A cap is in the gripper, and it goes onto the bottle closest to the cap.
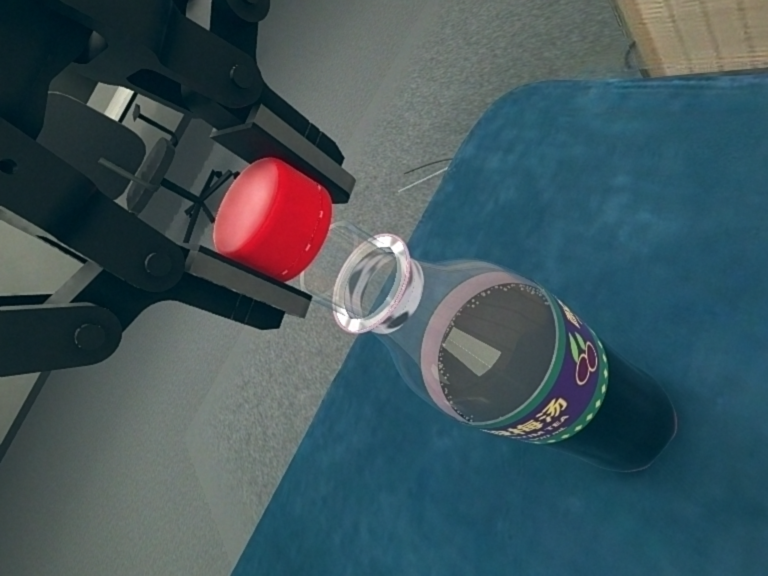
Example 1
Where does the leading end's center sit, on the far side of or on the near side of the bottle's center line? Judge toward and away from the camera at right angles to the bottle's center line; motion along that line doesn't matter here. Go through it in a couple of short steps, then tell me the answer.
Leading end at (294, 232), bottle at (327, 259)
Gap along the axis ≈ 9.8 mm
Pushed straight on, it lands at (320, 247)
Its miss has a component of 12.0 px to the far side
Scale that way ≈ 1.77 px/mm
Offset = 12.0 / 1.77 = 6.8 mm
Answer: Far side

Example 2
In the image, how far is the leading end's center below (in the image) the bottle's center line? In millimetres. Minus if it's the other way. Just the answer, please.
-2.1

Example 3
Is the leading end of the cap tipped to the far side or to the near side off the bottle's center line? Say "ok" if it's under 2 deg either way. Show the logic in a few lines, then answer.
Leading end at (294, 232)
10 mm back along its center line: (265, 217)
If it were straight, that would be at (264, 216)
The difference has a component of 1.3 px to the near side
At about 1.49 px/mm, that's 1.3 / 1.49 = 0.9 mm
Its back end leans asin(0.9 / 10) = 5° that way, so its leading end points to the far side
Answer: Far side

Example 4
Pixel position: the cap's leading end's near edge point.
(321, 247)

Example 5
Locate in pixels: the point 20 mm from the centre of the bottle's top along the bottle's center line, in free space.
(269, 227)
